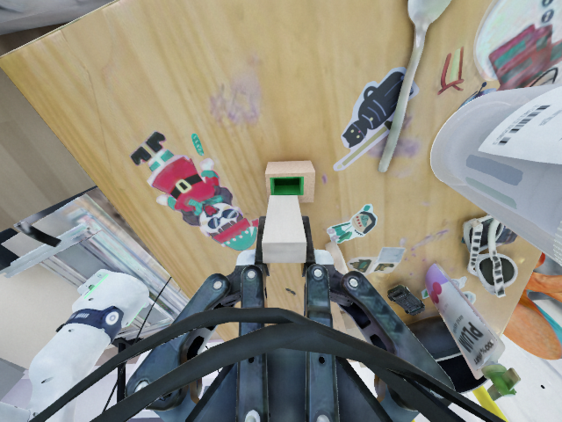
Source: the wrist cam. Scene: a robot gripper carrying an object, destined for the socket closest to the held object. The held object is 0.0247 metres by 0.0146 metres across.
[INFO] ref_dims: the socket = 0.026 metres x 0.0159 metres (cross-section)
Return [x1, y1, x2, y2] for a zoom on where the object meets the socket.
[210, 120, 360, 270]
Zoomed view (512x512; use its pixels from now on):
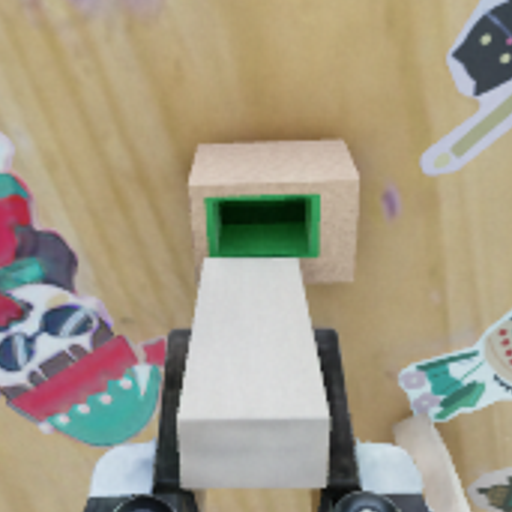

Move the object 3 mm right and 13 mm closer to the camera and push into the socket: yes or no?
No. Tilt the object's tail end 5.7 degrees farther from the camera, pivoting on its leading end. Then make that move, and slide it straight in.

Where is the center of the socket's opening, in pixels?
(263,228)

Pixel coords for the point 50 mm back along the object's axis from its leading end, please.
(253,377)

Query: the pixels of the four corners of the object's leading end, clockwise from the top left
(203,257), (297,256), (296,307), (205,308)

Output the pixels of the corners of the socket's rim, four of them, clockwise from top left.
(212,201), (312,198), (311,253), (216,256)

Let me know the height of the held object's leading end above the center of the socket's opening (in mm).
8 mm

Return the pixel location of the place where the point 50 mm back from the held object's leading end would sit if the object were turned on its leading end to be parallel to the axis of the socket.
(249,397)

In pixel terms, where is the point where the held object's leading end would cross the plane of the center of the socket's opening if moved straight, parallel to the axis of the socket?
(251,270)
